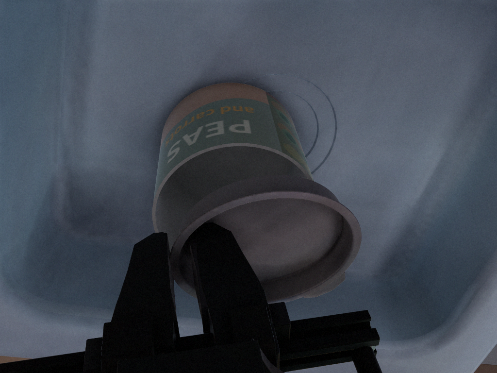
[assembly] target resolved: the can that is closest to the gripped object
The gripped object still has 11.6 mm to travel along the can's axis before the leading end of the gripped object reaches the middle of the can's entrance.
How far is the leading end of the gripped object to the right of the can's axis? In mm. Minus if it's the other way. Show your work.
Leading end at (261,233), can at (236,216)
Gap along the axis ≈ 11.6 mm
Pushed straight in, it lands at (258,214)
Its miss has a component of 21.9 px to the right
Scale that way ≈ 2.66 px/mm
Offset = 21.9 / 2.66 = 8.2 mm
Answer: +8.2
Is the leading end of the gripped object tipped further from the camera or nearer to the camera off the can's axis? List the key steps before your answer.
Leading end at (261,233)
10 mm back along its center line: (266,256)
If it were straight, that would be at (264,252)
The difference has a component of 5.2 px further from the camera
At about 2.2 px/mm, that's 5.2 / 2.2 = 2.4 mm
Its back end leans asin(2.4 / 10) = 14° that way, so its leading end points nearer to the camera
Answer: nearer
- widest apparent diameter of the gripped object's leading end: 167 px
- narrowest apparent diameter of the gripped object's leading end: 102 px
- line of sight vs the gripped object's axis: 53 deg
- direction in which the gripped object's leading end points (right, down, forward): [-0.15, -0.72, 0.67]
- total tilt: 14 deg
